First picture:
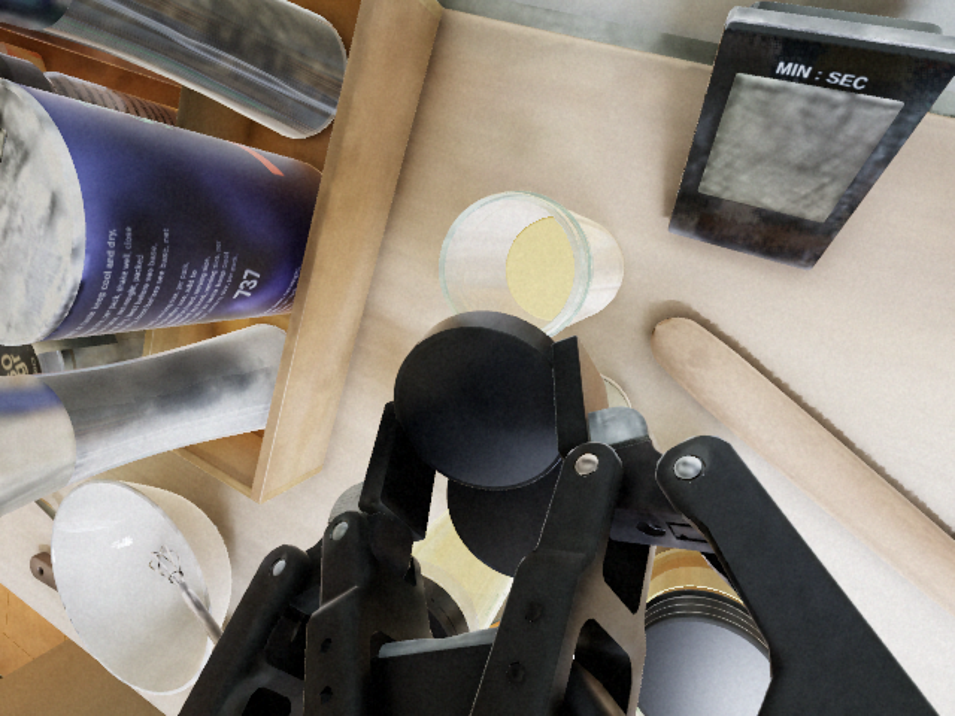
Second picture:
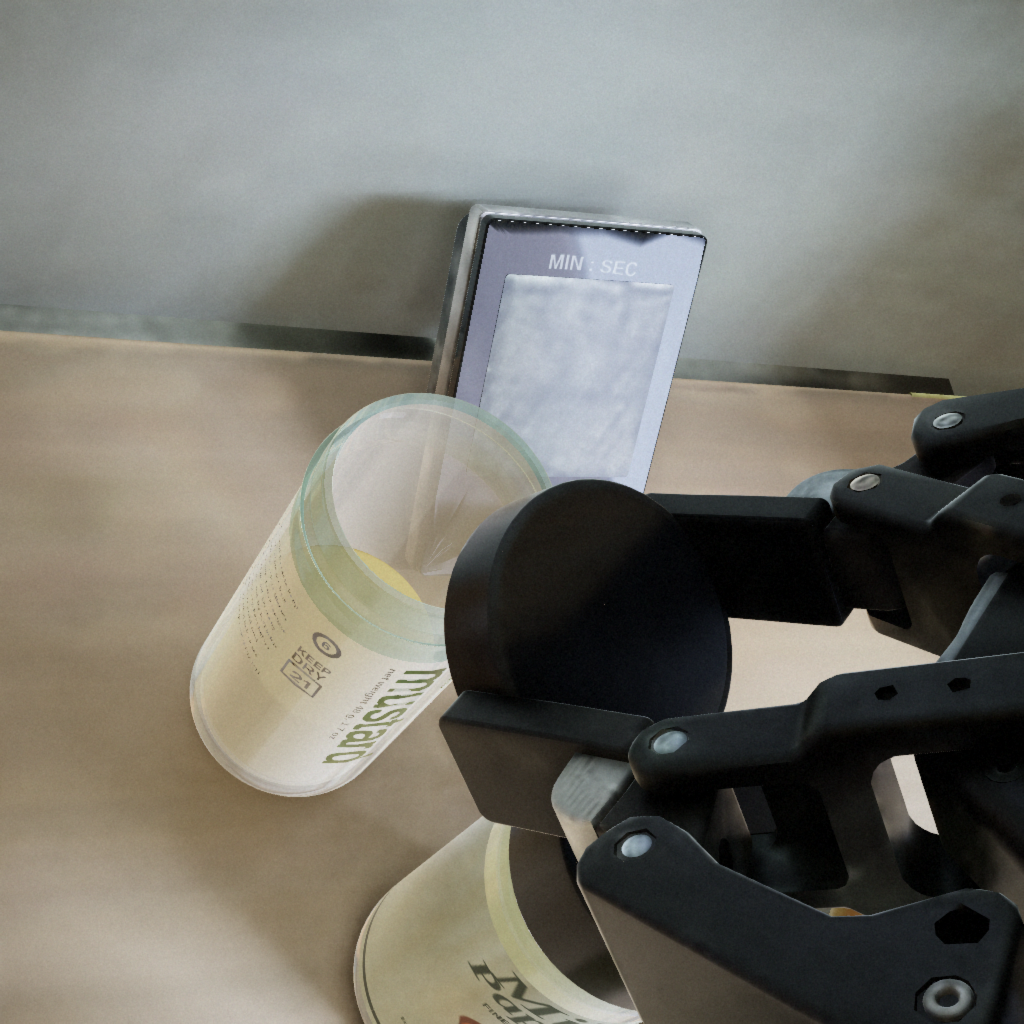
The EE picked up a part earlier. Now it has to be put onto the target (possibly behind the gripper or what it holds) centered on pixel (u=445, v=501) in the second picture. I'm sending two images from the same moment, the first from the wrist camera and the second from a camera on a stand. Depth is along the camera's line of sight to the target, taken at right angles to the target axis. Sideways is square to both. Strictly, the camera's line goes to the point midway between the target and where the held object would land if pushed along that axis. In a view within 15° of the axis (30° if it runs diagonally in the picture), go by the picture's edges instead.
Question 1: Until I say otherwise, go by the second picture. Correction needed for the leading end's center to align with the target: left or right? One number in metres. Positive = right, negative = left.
-0.032
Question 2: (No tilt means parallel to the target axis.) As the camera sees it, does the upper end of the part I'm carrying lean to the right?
Yes
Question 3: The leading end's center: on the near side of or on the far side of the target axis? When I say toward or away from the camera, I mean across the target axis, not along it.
near side
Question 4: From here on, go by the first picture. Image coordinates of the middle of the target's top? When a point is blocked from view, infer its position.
(505, 270)
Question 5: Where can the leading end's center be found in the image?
(490, 393)
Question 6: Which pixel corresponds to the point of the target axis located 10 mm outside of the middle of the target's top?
(494, 270)
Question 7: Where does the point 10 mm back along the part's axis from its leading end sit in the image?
(481, 410)
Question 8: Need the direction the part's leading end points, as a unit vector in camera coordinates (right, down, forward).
[0.25, -0.41, 0.88]
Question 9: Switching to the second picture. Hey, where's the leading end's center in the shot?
(571, 643)
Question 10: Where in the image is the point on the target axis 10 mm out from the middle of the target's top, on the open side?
(466, 475)
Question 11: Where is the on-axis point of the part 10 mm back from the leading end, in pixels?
(609, 632)
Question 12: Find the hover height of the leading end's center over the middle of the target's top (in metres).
0.014
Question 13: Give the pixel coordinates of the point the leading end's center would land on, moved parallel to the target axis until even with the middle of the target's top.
(537, 674)
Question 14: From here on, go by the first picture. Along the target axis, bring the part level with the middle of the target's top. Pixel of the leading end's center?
(505, 384)
